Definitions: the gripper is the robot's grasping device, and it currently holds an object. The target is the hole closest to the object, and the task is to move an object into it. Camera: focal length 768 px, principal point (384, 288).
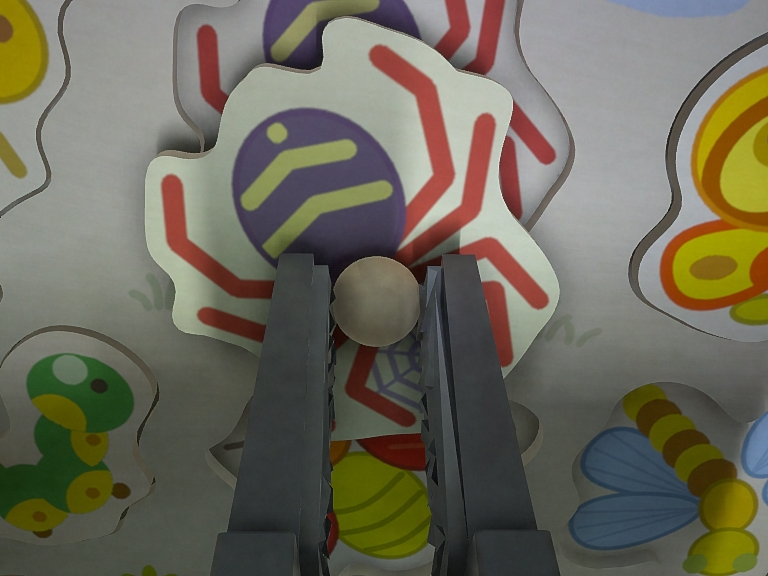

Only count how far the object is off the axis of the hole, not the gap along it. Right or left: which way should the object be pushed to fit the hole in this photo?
It should be pushed to the right.

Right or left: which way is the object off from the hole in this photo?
It's off to the left.

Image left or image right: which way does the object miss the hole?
Image left

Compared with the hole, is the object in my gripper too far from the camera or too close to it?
It's too far from the camera.
